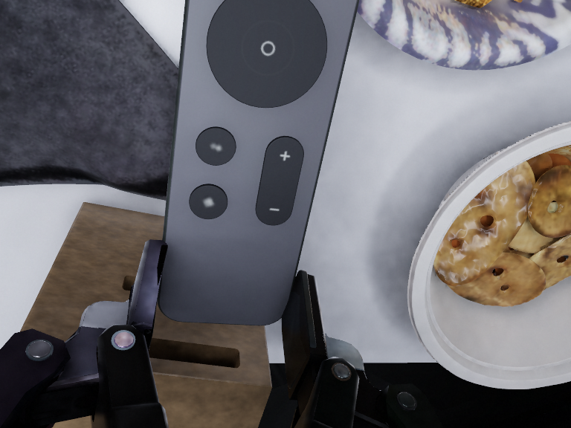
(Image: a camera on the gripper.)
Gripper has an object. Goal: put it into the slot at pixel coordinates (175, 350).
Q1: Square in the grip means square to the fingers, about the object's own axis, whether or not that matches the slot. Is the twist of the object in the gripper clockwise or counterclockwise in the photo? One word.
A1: counterclockwise
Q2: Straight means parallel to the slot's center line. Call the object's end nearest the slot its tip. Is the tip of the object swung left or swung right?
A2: It's swung right.
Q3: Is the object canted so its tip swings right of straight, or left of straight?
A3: Right
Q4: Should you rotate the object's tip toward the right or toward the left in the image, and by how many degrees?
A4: Toward the left, 5°
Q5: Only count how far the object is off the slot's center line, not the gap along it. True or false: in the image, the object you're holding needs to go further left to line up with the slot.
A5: True
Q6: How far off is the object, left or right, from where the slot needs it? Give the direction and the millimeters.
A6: 13.0 mm right
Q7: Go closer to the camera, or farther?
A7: Closer.
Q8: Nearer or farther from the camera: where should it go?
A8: nearer
